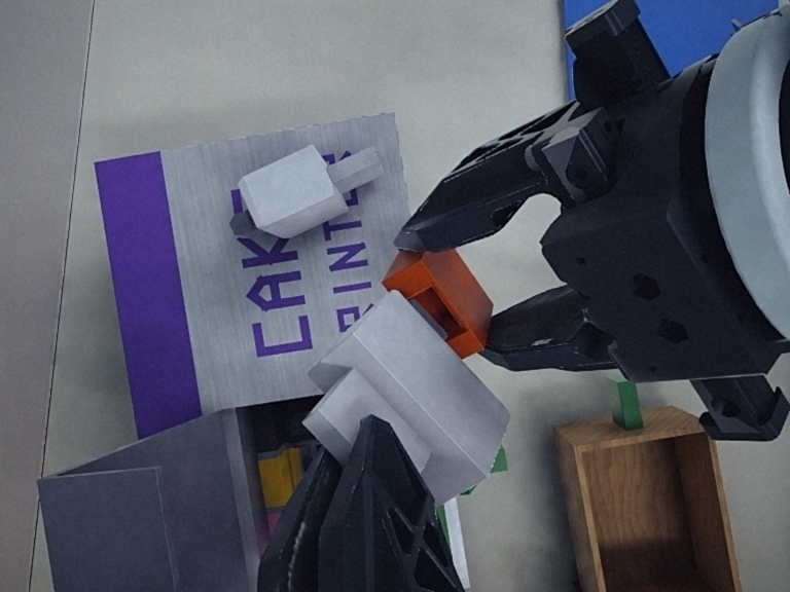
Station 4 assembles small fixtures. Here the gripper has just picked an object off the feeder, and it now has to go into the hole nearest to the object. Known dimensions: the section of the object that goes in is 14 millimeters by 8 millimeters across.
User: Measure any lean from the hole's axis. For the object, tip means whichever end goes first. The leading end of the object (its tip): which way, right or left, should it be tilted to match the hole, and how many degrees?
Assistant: Left, 8°
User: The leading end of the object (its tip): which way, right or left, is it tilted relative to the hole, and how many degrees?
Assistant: Right, 8°
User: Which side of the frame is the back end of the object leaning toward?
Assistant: Left
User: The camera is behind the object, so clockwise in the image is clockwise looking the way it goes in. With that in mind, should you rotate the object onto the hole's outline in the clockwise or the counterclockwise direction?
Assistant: Rotate it in the clockwise direction.
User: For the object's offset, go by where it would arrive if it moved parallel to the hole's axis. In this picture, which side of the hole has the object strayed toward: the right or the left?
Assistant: It has strayed toward the left.
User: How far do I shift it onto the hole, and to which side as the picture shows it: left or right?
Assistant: 1.8 mm to the right
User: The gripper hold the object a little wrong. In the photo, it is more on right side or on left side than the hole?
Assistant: Left side
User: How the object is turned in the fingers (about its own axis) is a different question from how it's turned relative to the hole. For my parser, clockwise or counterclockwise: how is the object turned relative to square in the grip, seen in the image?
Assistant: counterclockwise
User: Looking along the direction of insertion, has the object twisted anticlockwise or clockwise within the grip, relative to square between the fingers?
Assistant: anticlockwise
